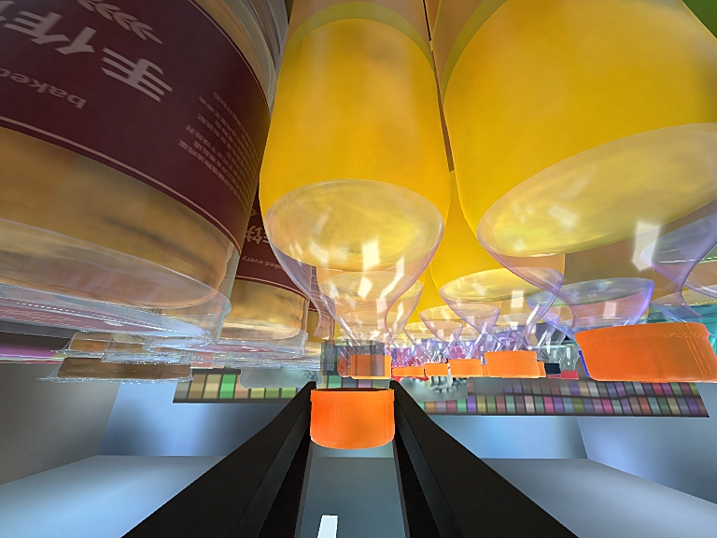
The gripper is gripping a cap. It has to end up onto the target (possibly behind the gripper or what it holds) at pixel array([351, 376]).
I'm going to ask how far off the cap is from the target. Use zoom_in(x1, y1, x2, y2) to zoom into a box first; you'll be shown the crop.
zoom_in(290, 330, 430, 470)
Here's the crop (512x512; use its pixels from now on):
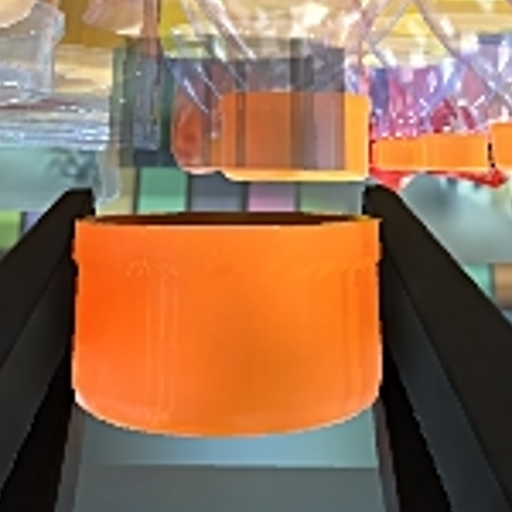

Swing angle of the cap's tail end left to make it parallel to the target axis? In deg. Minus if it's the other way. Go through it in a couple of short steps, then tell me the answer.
Leading end at (228, 218)
10 mm back along its center line: (227, 328)
If it were straight, that would be at (226, 328)
The difference has a component of 1.5 px right
At about 9.97 px/mm, that's 1.5 / 9.97 = 0.2 mm
Its tail end leans asin(0.2 / 10) = 1° that way, so its leading end points left
Answer: 1

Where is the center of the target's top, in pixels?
(224, 169)

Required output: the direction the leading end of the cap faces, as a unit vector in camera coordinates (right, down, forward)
[0.00, -0.92, 0.38]

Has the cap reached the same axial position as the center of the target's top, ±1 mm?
No

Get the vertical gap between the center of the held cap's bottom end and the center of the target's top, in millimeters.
4.7

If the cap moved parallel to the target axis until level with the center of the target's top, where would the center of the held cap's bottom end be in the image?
(228, 169)
